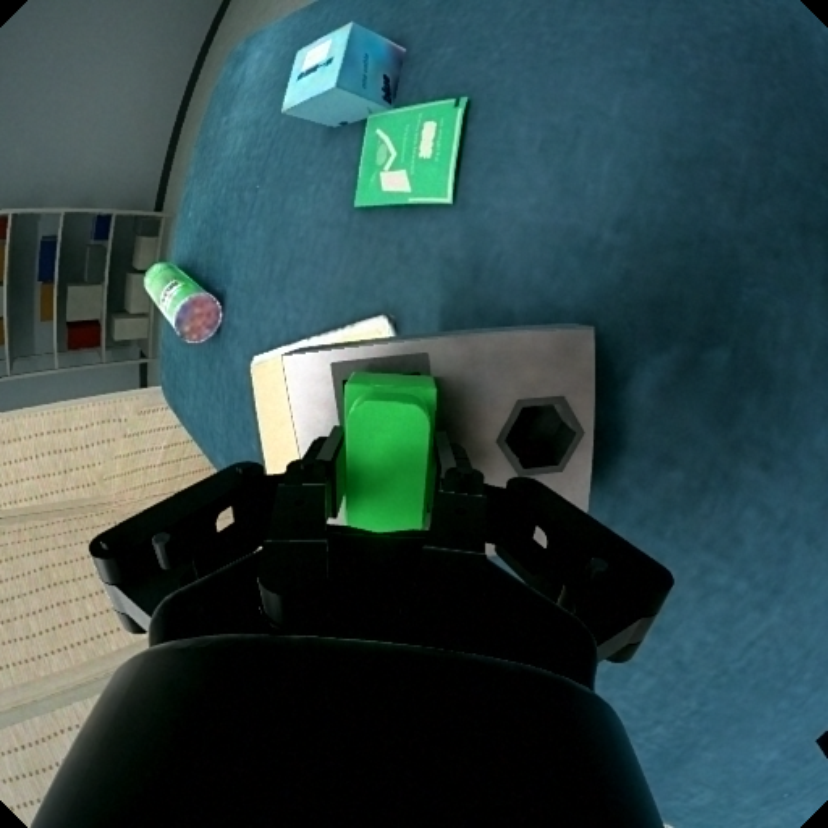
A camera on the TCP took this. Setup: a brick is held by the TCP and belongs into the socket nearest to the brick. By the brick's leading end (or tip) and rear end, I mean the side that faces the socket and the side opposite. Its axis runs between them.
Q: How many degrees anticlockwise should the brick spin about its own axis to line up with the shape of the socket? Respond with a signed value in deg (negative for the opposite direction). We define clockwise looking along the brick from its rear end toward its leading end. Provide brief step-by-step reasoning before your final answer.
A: Across its leading end, its midline runs from [351, 446] to [427, 450]
Matched to the socket, that would run from [351, 452] to [427, 444]
So it's rolled about 9° clockwise
Final answer: +9
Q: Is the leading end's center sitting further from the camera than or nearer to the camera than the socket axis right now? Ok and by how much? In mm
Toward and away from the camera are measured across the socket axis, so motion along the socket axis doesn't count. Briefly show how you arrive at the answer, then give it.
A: Leading end at [389, 448], socket at [389, 450]
Gap along the axis ≈ 3.2 mm
Pushed straight in, it lands at [390, 446]
Its miss has a component of 3.9 px nearer to the camera
Scale that way ≈ 2.16 px/mm
Offset = 3.9 / 2.16 = 1.8 mm
Final answer: Nearer, 1.8 mm
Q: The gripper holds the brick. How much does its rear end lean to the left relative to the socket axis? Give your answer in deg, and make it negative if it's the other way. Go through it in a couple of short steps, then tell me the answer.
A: Leading end at [389, 448]
30 mm back along its center line: [386, 479]
If it were straight, that would be at [380, 479]
The difference has a component of 6.2 px to the right
At about 2.86 px/mm, that's 6.2 / 2.86 = 2.2 mm
Its rear end leans asin(2.2 / 30) = 4° that way, so its leading end points to the left
Final answer: -4
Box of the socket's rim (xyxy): [341, 372, 434, 516]
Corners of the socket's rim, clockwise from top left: [341, 380], [420, 372], [434, 512], [363, 516]
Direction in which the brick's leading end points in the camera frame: [-0.03, -0.28, 0.96]
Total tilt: 4 deg
